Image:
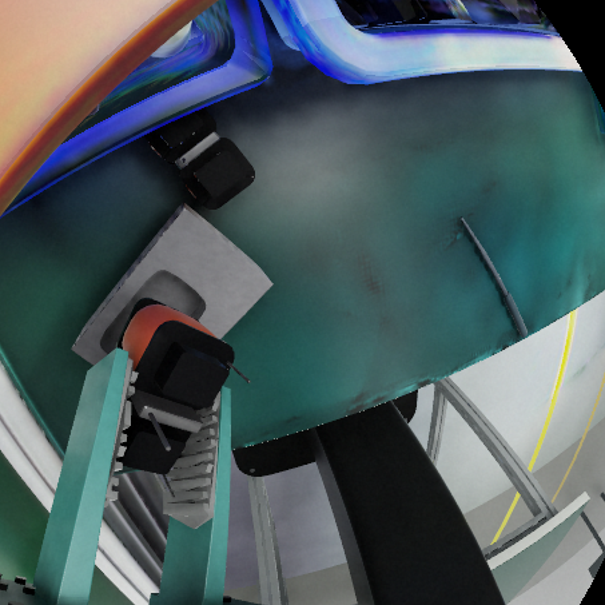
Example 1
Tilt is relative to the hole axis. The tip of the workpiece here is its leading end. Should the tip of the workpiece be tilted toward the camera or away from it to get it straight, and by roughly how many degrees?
Toward the camera, 8.4°
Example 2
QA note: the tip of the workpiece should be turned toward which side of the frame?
Right
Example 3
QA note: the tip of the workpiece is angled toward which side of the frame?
Left
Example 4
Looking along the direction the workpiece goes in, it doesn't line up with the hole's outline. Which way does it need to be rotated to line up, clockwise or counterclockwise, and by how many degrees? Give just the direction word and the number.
clockwise 10.1
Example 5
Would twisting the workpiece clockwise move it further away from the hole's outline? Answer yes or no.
No
